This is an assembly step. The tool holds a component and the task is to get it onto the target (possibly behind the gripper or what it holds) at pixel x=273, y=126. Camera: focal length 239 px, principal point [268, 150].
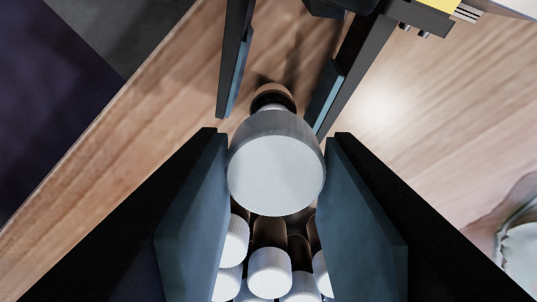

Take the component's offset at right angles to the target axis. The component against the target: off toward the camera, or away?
toward the camera

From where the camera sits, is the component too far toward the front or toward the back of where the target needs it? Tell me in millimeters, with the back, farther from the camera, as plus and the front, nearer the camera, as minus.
-2.1 mm

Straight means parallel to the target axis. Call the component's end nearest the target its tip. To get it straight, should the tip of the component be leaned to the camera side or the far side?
Lean it 4° to the far side.

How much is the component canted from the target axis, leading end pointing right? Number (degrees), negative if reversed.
0

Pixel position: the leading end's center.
[274, 150]

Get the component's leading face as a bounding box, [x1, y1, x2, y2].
[230, 108, 317, 186]

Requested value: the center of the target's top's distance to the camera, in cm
10.6 cm

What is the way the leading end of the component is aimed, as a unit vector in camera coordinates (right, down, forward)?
[0.01, -0.46, 0.89]

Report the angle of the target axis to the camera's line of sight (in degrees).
18°

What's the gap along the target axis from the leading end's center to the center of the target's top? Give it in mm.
31.4 mm

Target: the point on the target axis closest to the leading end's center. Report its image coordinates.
[274, 156]

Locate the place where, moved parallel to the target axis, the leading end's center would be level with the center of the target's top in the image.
[272, 122]
